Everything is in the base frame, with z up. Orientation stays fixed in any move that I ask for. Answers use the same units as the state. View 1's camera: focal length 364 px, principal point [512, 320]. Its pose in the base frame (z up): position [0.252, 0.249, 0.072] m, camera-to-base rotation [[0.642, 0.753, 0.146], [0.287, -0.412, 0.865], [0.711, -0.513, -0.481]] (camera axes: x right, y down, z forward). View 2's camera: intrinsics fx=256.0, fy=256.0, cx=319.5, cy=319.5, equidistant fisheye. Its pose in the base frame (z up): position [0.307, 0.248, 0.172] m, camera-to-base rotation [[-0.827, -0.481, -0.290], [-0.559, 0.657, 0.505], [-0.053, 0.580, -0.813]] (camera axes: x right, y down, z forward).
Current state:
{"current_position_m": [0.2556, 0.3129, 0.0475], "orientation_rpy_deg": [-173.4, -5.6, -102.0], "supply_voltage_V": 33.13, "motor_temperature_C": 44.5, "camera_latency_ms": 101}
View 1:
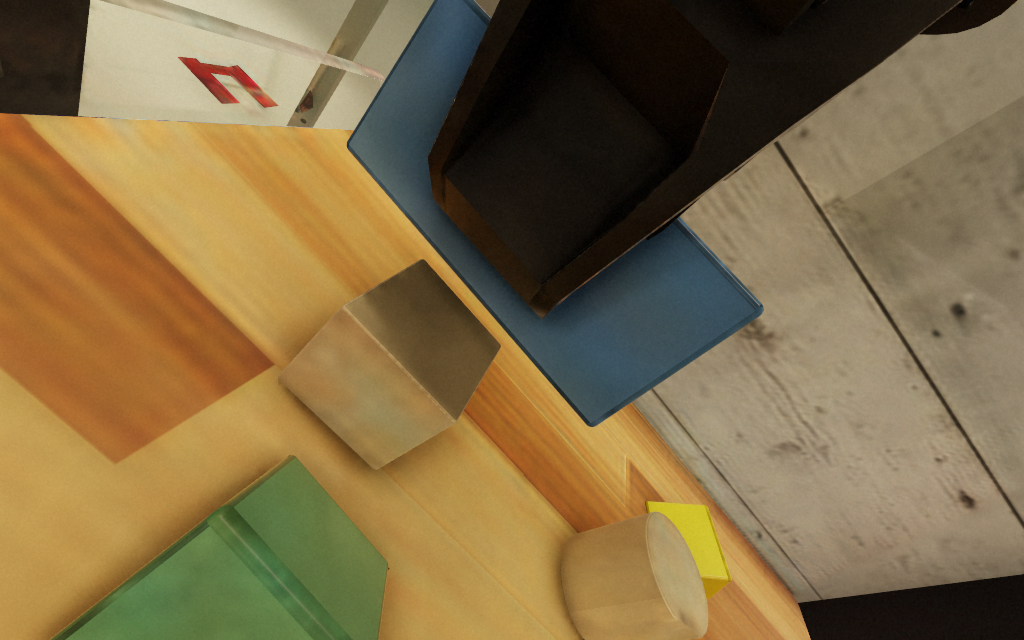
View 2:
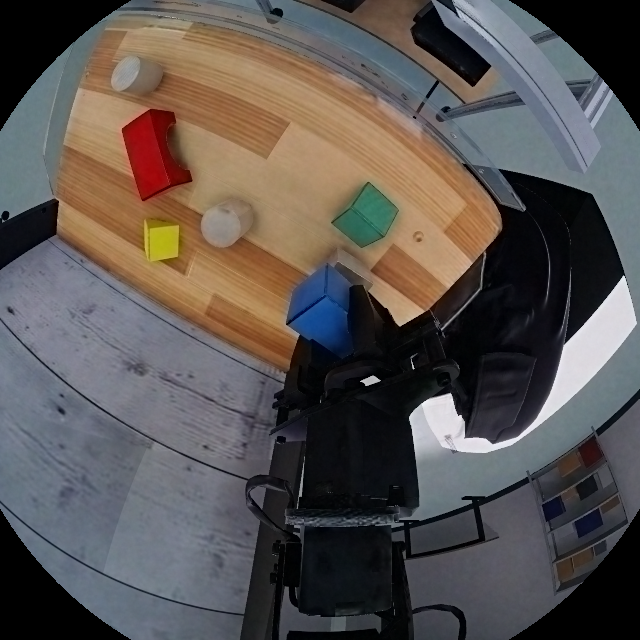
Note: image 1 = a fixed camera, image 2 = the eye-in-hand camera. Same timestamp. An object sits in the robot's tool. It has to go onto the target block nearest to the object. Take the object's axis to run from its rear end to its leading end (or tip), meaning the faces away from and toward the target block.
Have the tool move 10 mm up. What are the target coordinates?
[0.2556, 0.3129, 0.0575]
